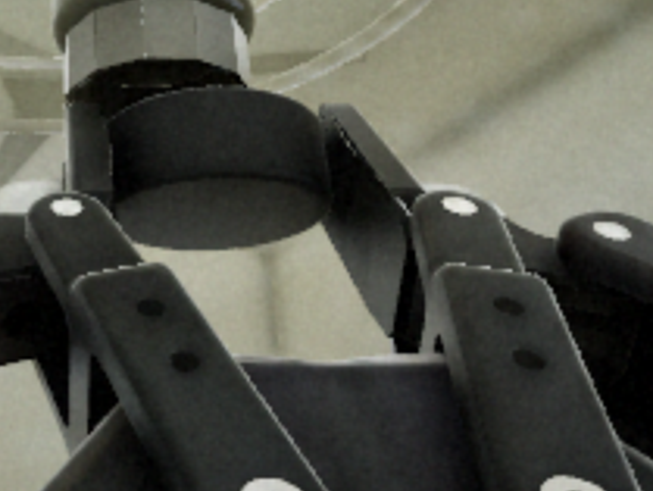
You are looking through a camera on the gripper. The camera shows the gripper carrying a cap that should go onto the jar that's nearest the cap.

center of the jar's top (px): [157, 104]
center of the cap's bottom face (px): [206, 134]
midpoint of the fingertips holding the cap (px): [203, 154]
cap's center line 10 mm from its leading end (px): [210, 182]
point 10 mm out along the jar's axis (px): [159, 150]
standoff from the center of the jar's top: 6 mm
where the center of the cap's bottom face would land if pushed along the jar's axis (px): [203, 105]
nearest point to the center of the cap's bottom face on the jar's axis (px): [158, 133]
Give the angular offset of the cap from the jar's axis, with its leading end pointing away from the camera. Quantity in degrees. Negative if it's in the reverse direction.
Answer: -1
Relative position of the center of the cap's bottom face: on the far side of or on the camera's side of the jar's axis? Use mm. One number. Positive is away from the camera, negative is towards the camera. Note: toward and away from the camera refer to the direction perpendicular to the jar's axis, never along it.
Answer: 2
